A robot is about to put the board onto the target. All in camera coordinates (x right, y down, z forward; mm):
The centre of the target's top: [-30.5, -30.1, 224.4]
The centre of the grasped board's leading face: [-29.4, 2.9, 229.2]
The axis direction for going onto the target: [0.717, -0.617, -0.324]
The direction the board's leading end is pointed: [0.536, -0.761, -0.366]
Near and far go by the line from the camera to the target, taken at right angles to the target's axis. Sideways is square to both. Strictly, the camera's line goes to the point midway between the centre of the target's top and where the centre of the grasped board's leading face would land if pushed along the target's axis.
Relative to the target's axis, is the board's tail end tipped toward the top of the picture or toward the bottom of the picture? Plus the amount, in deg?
Down, 13°

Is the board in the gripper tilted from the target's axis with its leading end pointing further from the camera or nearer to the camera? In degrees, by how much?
Nearer, 1°

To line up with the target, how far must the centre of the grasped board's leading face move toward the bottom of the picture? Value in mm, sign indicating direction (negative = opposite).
-25.2
